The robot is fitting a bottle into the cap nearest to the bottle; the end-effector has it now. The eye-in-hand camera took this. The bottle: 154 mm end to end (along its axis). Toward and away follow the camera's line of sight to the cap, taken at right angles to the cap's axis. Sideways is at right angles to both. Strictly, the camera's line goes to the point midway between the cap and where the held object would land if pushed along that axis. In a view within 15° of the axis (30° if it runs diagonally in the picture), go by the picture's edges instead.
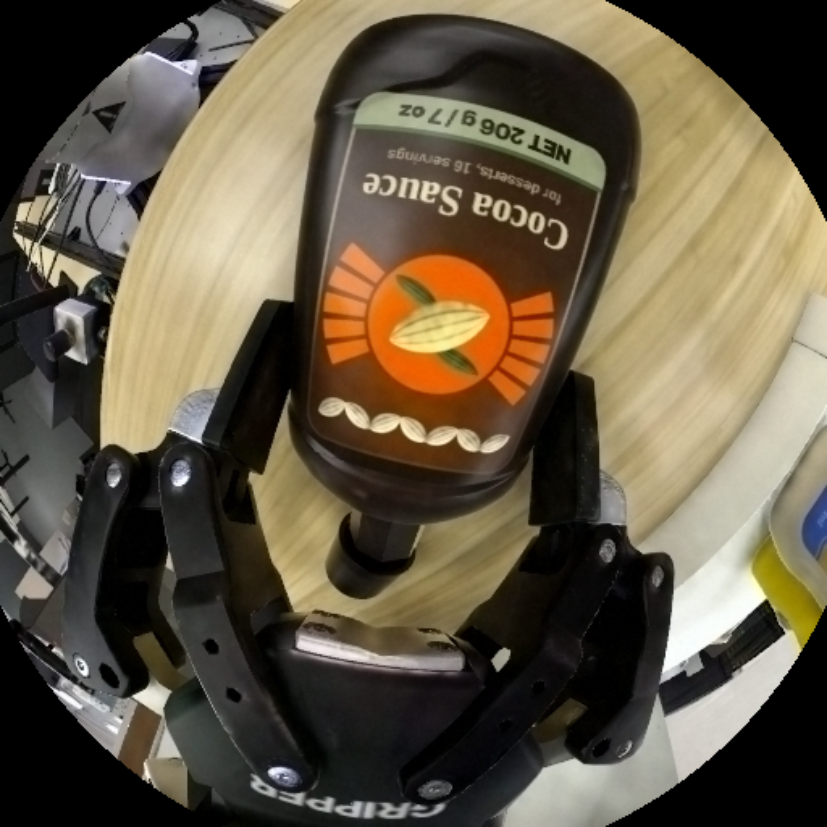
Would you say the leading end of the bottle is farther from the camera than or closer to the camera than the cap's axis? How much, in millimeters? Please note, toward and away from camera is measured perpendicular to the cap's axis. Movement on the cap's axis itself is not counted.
0.2 mm farther
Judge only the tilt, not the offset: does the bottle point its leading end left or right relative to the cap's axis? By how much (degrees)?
14 deg right
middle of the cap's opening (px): [379, 539]
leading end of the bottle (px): [384, 533]
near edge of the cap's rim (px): [361, 563]
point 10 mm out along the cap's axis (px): [390, 524]
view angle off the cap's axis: 42 deg
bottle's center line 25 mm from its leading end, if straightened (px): [415, 490]
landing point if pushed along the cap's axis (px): [380, 540]
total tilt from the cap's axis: 15 deg
